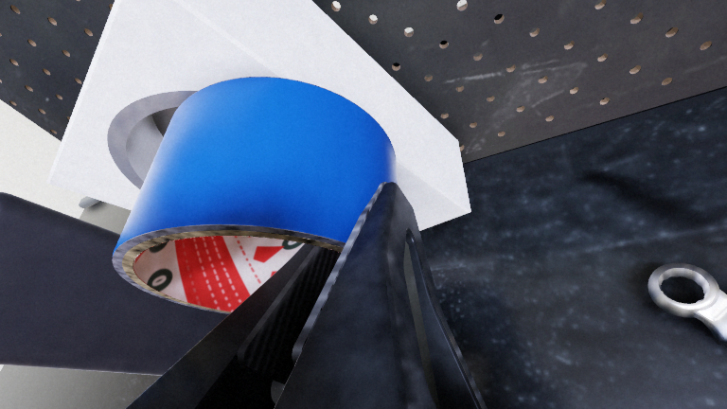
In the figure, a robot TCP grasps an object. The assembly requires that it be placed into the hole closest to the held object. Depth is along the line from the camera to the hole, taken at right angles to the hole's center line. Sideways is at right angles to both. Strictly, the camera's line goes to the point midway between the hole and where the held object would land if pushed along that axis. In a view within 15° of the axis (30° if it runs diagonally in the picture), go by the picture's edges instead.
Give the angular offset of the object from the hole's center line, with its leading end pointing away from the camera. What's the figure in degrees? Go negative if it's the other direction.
1
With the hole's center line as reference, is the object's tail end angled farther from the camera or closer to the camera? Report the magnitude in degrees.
1° closer
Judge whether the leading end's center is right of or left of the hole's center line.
right
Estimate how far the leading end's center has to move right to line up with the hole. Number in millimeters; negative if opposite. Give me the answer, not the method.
-17
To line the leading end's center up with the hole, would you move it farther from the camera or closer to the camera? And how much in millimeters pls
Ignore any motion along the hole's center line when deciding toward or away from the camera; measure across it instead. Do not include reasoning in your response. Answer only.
20 mm farther
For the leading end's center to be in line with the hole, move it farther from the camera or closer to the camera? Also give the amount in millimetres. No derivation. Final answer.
20 mm farther
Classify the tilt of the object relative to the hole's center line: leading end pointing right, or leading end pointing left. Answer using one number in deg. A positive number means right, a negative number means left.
0
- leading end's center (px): (288,167)
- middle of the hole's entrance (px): (242,181)
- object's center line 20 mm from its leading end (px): (281,211)
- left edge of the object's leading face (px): (169,141)
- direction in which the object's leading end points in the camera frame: [0.00, -0.85, 0.53]
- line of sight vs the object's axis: 53°
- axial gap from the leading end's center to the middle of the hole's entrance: 2 mm
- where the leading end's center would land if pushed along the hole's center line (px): (289,163)
